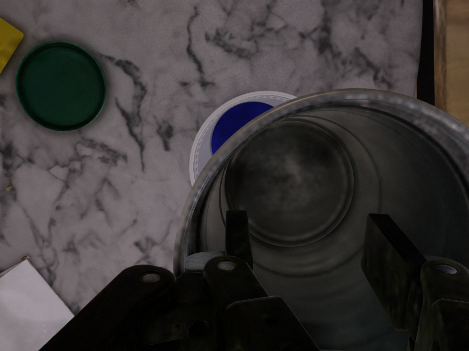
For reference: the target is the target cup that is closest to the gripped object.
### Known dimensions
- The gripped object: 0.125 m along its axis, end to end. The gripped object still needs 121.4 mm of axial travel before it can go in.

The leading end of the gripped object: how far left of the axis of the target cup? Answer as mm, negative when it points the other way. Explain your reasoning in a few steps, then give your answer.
Leading end at [290, 183], target cup at [266, 168]
Gap along the axis ≈ 121.4 mm
Pushed straight in, it lands at [265, 147]
Its miss has a component of 1.0 px left
Scale that way ≈ 1.32 px/mm
Offset = 1.0 / 1.32 = 0.8 mm
Final answer: 0.8
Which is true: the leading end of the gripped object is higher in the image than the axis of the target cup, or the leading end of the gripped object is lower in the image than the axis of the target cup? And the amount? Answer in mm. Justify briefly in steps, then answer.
Leading end at [290, 183], target cup at [266, 168]
Gap along the axis ≈ 121.4 mm
Pushed straight in, it lands at [265, 147]
Its miss has a component of 20.8 px up in the image
Scale that way ≈ 1.31 px/mm
Offset = 20.8 / 1.31 = 15.9 mm
Final answer: Higher, 15.9 mm
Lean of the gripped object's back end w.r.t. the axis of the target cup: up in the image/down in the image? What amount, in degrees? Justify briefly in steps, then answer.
Leading end at [290, 183]
50 mm back along its center line: [307, 207]
If it were straight, that would be at [308, 210]
The difference has a component of 2.7 px up in the image
At about 2.33 px/mm, that's 2.7 / 2.33 = 1.2 mm
Its back end leans asin(1.2 / 50) = 1° that way, so its leading end points down in the image
Final answer: Up, 1 degree
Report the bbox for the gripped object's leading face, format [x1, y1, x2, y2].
[227, 119, 352, 244]
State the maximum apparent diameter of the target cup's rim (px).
147 px
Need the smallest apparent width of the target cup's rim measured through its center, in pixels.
141 px
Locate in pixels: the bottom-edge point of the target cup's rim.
[265, 238]
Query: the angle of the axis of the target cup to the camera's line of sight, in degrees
13 degrees
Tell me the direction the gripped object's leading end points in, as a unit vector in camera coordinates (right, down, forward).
[-0.03, -0.18, 0.98]
